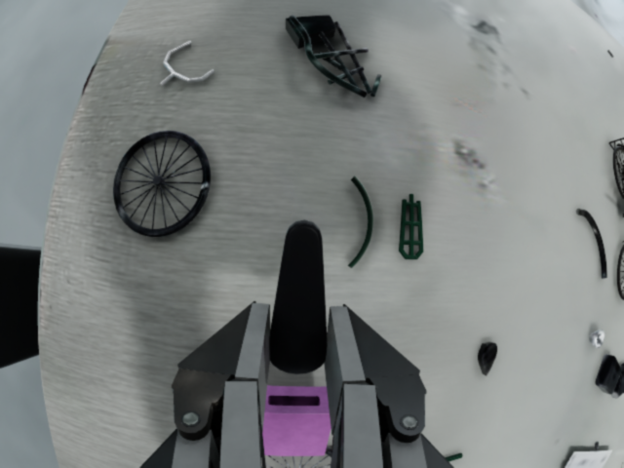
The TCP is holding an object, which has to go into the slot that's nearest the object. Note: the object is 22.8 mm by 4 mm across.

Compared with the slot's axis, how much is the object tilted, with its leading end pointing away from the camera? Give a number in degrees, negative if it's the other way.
4

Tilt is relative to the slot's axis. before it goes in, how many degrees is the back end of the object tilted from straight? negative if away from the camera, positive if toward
+4°

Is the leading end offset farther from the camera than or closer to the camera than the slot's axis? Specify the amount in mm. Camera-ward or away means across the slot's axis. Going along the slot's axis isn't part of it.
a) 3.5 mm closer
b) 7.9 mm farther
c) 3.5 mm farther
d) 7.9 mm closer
d

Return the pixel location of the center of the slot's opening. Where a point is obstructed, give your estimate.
(294, 400)

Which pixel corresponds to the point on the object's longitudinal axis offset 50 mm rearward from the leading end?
(301, 265)

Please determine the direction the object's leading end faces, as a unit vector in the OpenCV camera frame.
[-0.06, 0.92, 0.39]

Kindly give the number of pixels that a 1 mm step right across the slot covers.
2.1

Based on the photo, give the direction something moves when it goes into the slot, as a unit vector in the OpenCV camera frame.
[-0.08, 0.94, 0.32]

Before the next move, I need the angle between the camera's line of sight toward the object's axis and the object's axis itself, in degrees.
41°

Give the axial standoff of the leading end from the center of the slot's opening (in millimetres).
29.2 mm

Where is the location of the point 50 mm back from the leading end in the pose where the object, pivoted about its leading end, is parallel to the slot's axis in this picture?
(305, 261)

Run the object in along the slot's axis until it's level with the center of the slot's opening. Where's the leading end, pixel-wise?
(293, 413)
